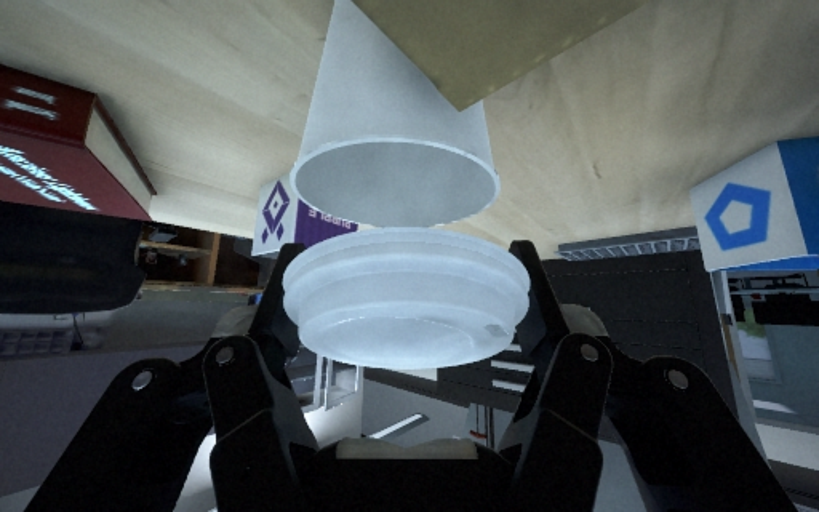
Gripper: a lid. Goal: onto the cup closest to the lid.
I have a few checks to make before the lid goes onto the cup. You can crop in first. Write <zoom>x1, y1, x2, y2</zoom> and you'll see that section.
<zoom>170, 0, 670, 500</zoom>
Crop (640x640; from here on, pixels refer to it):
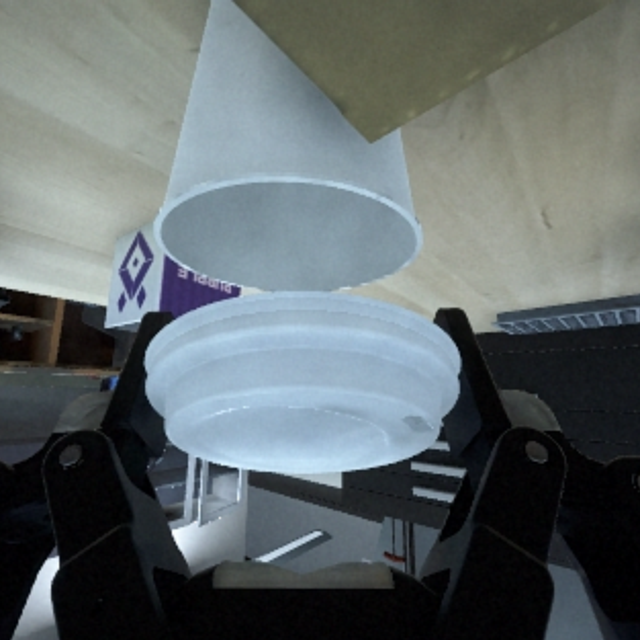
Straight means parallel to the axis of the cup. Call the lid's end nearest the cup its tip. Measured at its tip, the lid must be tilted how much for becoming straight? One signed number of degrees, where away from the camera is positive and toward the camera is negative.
-24°
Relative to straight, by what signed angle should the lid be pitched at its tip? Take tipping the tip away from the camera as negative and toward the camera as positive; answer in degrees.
+24°
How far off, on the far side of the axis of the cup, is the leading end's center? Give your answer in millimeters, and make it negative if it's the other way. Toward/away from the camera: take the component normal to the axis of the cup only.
-0.3
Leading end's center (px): (303, 388)
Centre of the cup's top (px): (290, 256)
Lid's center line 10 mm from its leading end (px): (303, 423)
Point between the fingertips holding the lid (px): (303, 306)
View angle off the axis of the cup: 67°
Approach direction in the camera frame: [0.02, -0.98, 0.19]
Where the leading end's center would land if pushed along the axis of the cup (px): (305, 256)
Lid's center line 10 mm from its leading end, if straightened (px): (302, 425)
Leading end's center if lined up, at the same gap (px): (287, 388)
